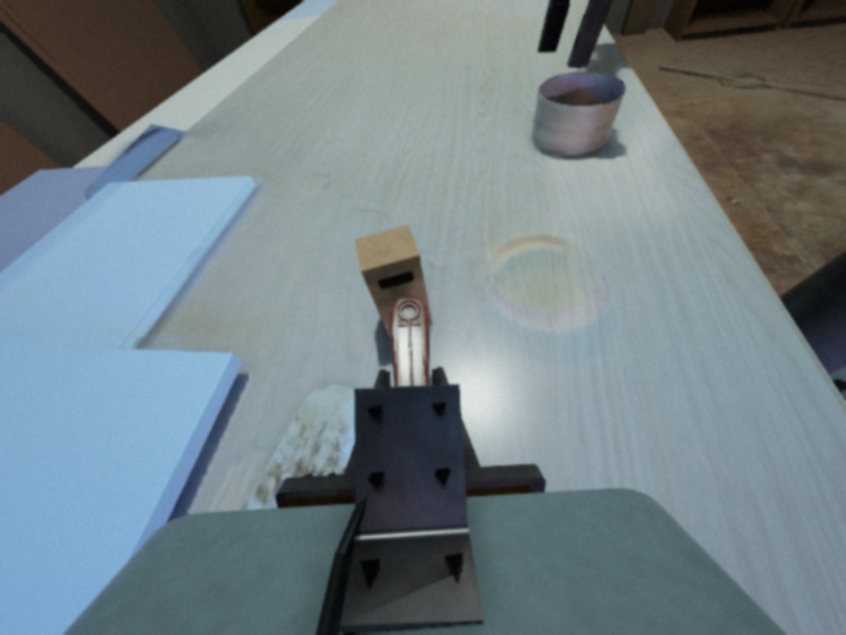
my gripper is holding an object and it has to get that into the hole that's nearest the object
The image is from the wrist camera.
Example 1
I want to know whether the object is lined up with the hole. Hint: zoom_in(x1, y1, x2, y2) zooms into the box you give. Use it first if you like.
zoom_in(350, 240, 510, 400)
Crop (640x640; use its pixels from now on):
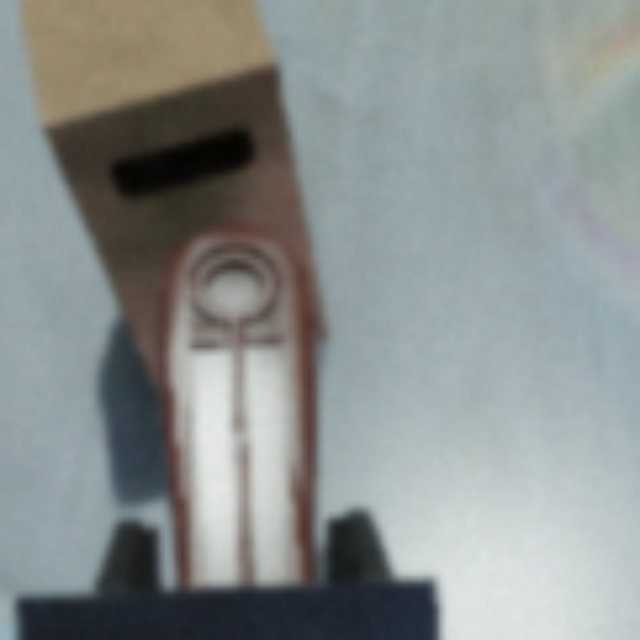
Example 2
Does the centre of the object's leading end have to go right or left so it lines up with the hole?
left
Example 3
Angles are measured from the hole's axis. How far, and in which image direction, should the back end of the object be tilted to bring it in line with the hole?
11.4° to the right
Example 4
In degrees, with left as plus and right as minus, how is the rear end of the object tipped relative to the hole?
+11.4°
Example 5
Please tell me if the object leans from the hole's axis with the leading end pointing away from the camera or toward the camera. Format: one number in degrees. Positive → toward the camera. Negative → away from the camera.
4.5
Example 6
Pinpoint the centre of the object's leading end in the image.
(232, 235)
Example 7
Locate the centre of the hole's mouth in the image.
(184, 164)
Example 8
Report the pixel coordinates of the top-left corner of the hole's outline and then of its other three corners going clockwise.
(106, 164), (248, 125), (257, 164), (121, 202)
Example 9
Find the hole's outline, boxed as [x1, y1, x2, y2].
[106, 125, 257, 202]
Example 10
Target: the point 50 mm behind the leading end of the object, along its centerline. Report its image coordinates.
(241, 476)
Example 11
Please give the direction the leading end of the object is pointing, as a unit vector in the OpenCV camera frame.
[-0.06, -0.86, 0.50]
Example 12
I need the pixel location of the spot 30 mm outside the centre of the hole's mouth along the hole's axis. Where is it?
(214, 278)
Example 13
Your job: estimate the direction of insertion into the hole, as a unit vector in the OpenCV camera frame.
[-0.24, -0.78, 0.57]
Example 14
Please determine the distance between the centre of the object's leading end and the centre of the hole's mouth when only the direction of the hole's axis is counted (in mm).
20.7 mm
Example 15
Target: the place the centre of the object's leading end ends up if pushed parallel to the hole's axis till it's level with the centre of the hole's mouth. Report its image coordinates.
(210, 159)
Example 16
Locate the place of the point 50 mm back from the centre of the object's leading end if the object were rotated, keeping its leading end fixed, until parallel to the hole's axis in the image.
(296, 455)
